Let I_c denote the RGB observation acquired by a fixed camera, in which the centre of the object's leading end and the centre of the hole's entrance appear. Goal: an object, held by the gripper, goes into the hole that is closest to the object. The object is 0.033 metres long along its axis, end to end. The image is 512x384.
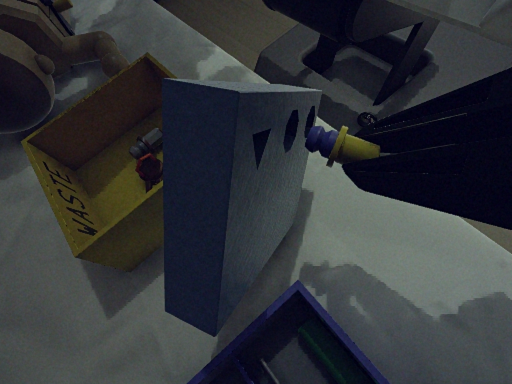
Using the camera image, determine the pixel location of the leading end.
(308, 136)
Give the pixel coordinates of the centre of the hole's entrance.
(291, 131)
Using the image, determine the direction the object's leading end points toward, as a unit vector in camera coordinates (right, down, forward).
[-0.90, -0.38, 0.20]
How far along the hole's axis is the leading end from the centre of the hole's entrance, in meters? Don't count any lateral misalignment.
0.0072 m
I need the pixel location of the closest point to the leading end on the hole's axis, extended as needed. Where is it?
(306, 134)
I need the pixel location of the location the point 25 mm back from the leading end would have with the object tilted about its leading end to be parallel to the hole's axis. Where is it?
(361, 147)
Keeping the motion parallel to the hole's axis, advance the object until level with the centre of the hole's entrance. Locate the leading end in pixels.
(294, 133)
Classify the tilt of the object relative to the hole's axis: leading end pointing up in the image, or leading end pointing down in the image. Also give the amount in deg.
Up, 8°
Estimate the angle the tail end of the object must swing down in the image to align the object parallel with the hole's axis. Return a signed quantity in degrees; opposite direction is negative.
-8
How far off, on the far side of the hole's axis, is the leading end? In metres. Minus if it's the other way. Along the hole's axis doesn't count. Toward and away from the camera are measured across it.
0.0069
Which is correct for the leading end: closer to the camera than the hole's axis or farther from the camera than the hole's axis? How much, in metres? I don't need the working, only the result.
Farther, 0.0069 m
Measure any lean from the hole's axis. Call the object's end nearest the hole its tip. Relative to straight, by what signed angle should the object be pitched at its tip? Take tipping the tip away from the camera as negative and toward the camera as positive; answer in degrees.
-5°
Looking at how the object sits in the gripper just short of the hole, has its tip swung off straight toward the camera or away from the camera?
Its tip has swung 5° toward the camera.
